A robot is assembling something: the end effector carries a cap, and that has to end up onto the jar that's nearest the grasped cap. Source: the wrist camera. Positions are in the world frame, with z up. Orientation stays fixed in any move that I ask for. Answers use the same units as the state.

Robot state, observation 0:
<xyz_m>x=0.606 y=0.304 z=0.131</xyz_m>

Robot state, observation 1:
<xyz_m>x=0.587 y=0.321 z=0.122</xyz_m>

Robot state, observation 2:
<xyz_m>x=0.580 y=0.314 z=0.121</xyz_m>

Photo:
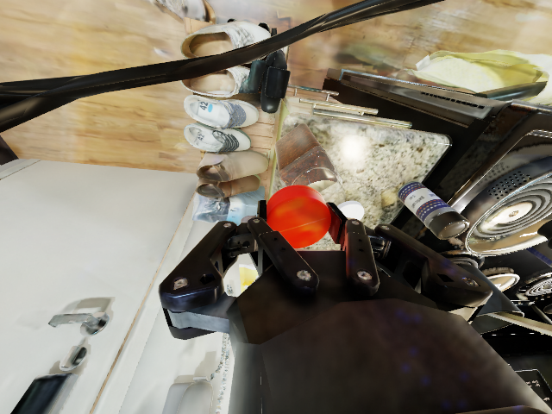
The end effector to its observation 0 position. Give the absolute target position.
x=0.606 y=0.304 z=0.131
